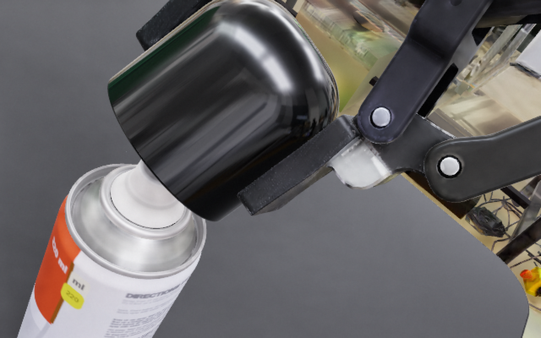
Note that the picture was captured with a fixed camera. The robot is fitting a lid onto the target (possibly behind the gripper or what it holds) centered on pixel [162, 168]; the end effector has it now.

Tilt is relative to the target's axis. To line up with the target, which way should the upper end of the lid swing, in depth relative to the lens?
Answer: Toward the lens
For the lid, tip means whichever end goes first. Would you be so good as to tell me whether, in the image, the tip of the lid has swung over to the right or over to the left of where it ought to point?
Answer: It has swung 26.8° over to the left.
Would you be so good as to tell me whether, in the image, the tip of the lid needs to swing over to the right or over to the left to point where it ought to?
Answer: It needs to swing 26.8° over to the right.
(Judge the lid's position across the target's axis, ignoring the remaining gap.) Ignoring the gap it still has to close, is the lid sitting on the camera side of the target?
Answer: Yes
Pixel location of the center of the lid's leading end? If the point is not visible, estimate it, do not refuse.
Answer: (169, 148)
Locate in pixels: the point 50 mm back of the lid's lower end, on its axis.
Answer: (305, 48)
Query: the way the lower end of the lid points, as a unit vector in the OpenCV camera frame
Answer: [-0.81, 0.57, 0.16]
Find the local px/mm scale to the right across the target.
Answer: 3.1
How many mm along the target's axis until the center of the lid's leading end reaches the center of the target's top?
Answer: 15.1 mm
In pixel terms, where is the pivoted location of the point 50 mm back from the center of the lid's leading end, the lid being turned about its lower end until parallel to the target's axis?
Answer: (236, 7)
